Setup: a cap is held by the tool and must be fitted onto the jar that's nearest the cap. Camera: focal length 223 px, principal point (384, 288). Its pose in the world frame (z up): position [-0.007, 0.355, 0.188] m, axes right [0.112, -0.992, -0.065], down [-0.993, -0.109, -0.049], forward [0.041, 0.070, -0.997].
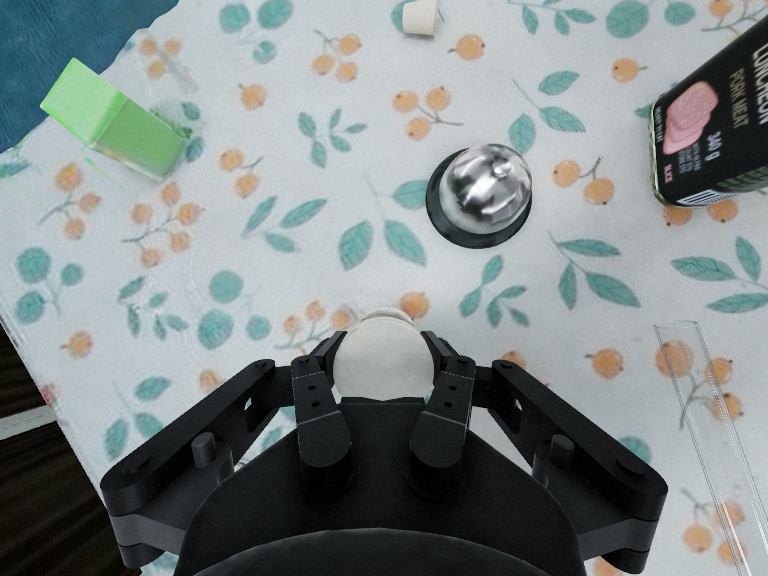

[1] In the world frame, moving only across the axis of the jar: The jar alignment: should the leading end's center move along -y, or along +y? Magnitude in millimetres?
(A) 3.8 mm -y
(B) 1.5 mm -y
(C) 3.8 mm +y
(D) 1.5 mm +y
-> D
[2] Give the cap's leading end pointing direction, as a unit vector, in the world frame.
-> [0.12, 0.07, -0.99]
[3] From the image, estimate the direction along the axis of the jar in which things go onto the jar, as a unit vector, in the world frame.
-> [0.00, 0.00, -1.00]
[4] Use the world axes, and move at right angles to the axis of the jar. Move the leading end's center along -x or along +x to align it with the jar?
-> +x
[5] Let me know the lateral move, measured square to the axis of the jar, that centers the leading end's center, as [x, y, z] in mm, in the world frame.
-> [6.0, 1.5, 0.0]
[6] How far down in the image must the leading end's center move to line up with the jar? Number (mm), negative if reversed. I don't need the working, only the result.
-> -6.1
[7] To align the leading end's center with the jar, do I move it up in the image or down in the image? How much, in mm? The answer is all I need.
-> 6.1 mm up
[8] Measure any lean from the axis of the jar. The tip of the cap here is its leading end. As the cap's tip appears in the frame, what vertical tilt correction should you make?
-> Tip tilted down
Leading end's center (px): (383, 362)
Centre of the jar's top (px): (382, 350)
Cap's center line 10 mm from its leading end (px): (383, 369)
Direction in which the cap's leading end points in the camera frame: [0.01, -0.08, 1.00]
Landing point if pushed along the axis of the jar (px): (384, 360)
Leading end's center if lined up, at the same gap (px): (382, 351)
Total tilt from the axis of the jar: 8°
